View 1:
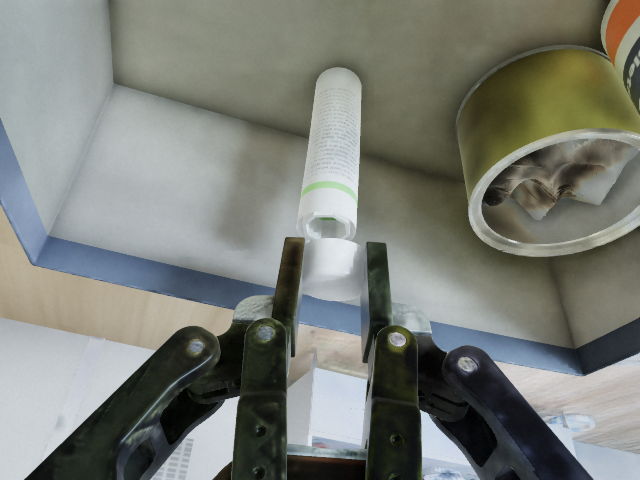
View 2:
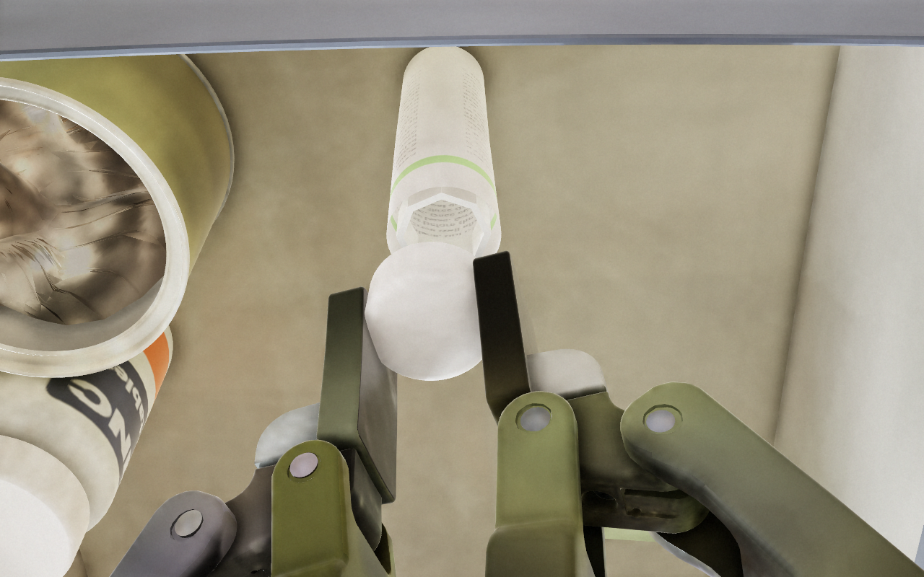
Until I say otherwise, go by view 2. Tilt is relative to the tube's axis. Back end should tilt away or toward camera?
away
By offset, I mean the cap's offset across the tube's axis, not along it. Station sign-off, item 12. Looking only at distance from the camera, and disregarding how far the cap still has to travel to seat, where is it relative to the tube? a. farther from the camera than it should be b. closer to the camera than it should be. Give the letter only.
a
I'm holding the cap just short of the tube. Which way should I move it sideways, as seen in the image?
Right.
